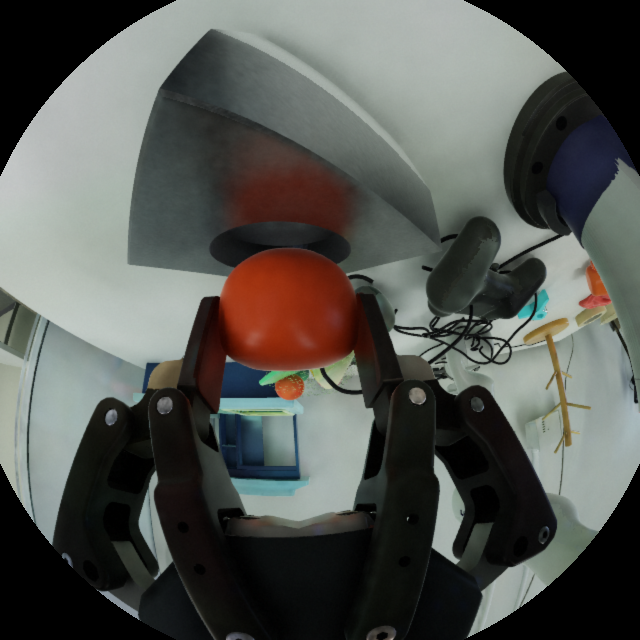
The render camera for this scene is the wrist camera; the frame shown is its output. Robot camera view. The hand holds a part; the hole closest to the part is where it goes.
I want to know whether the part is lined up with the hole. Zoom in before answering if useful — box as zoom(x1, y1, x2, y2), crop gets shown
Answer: zoom(110, 150, 420, 460)
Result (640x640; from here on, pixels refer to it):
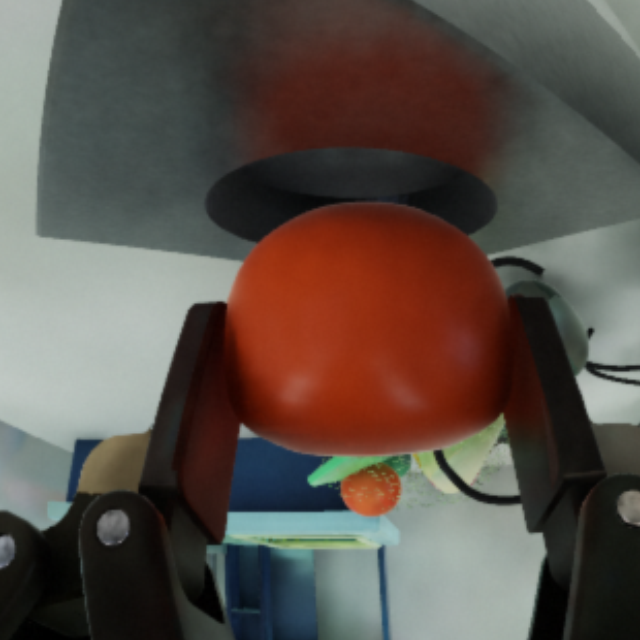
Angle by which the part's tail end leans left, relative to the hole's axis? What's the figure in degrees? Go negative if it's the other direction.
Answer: 0
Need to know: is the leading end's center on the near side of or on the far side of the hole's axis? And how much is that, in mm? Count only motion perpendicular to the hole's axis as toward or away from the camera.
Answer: 5.7 mm to the far side
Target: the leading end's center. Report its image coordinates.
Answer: [365, 227]
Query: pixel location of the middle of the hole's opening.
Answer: [351, 214]
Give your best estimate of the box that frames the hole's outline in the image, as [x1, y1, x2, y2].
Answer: [205, 147, 496, 254]
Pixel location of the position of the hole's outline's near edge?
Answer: [349, 146]
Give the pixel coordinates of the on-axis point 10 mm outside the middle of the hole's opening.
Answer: [350, 264]
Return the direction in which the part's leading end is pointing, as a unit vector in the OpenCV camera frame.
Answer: [-0.03, -1.00, 0.07]
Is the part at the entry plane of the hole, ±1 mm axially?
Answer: Yes
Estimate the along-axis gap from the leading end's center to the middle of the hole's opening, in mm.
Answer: 0.7
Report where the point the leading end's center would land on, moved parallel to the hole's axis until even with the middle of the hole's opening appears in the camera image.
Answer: [365, 224]
